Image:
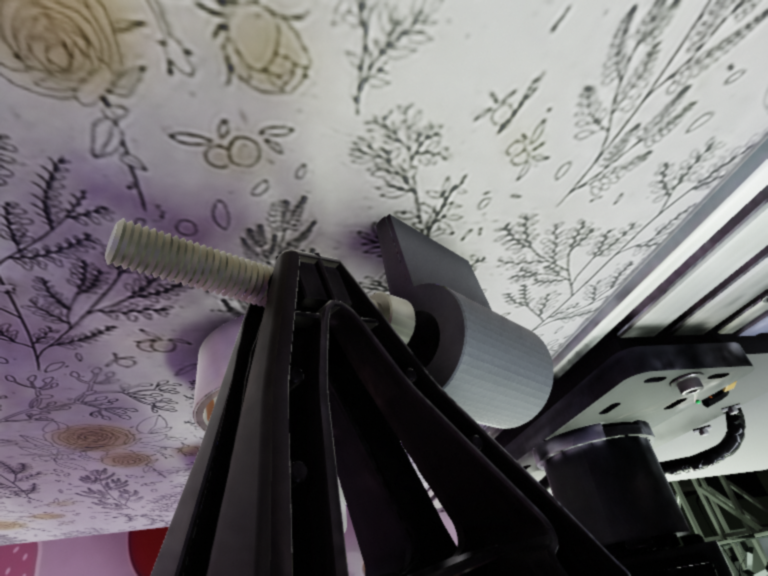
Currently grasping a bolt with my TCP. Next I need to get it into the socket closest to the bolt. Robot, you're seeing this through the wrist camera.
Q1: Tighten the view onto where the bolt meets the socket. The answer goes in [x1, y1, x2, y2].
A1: [160, 110, 510, 460]
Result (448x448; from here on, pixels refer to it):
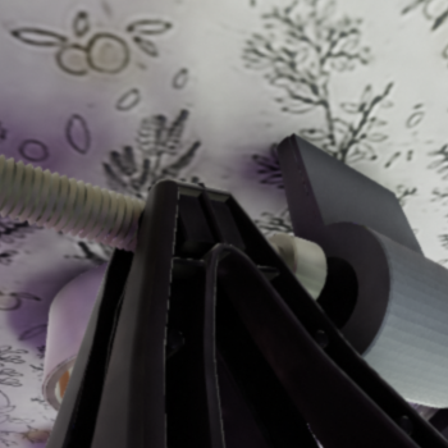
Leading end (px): (305, 276)
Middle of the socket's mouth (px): (325, 296)
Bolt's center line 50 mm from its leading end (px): (39, 196)
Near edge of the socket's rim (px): (354, 307)
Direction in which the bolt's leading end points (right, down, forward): [0.77, 0.27, 0.58]
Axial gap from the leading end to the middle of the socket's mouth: 4 mm
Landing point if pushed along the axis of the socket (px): (321, 283)
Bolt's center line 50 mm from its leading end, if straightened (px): (53, 178)
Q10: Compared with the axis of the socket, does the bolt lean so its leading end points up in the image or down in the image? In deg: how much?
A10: Up, 3.5 deg
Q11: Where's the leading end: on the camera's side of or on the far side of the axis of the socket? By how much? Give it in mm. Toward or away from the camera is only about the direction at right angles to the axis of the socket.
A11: Far side, 2 mm
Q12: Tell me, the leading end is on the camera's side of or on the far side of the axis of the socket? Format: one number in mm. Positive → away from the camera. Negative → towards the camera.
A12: 2
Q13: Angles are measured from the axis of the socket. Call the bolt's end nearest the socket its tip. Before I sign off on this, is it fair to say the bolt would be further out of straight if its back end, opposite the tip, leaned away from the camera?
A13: Yes
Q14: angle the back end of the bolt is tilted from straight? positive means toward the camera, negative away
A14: -3.8°
